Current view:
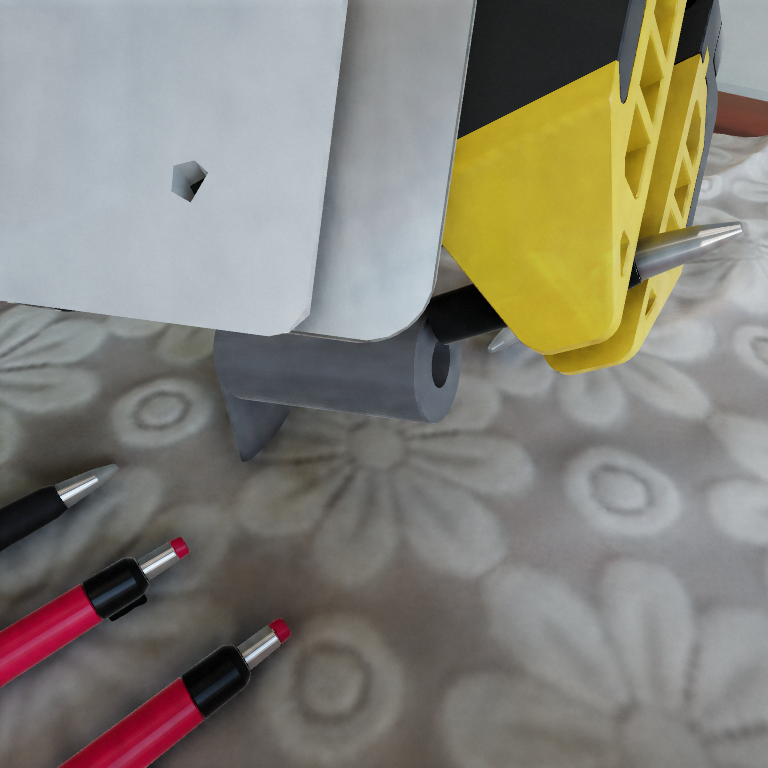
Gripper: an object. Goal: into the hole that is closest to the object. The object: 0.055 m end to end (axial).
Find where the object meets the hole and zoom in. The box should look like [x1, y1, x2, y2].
[340, 220, 560, 440]
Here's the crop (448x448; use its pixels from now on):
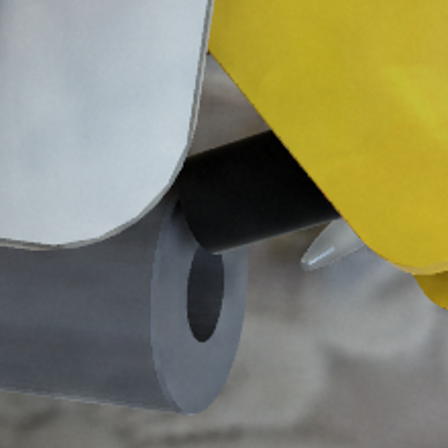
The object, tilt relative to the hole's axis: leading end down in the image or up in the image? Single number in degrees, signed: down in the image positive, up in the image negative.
17
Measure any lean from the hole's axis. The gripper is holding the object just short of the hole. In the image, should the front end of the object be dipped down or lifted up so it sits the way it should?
up
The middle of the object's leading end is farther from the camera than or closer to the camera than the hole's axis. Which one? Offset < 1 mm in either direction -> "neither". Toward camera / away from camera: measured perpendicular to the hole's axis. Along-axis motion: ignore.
closer
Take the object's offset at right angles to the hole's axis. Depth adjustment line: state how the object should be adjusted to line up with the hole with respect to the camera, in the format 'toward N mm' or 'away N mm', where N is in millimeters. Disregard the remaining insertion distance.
away 8 mm
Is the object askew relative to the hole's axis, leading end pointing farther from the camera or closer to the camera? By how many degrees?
farther, 6°
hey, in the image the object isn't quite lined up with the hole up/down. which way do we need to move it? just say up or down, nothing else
down
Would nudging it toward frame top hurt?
Yes
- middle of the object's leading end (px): [204, 205]
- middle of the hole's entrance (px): [206, 290]
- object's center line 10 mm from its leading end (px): [291, 178]
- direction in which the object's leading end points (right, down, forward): [-0.81, 0.21, 0.54]
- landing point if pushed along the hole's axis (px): [185, 204]
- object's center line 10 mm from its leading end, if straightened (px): [297, 208]
